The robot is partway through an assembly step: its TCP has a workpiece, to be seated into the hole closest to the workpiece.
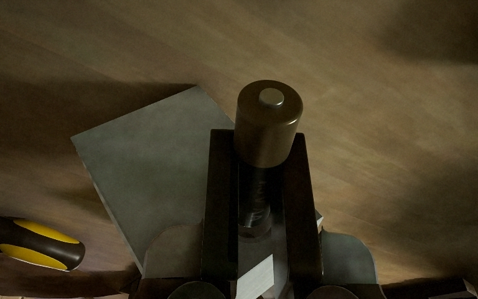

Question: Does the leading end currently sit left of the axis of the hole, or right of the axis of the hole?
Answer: Left
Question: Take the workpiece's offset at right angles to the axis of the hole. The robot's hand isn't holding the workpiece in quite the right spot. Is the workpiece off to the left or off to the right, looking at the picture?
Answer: It's off to the left.
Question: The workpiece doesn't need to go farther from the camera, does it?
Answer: No, it doesn't.
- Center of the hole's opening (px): [249, 215]
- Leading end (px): [247, 208]
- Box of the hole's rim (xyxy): [225, 194, 273, 238]
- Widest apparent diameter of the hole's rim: 49 px
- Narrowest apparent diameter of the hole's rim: 43 px
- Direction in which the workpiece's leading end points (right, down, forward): [-0.08, 0.61, 0.79]
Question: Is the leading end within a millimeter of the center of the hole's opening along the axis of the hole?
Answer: Yes
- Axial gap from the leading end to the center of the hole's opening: 0.7 mm
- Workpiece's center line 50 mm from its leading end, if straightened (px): [271, 95]
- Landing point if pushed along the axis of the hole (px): [247, 209]
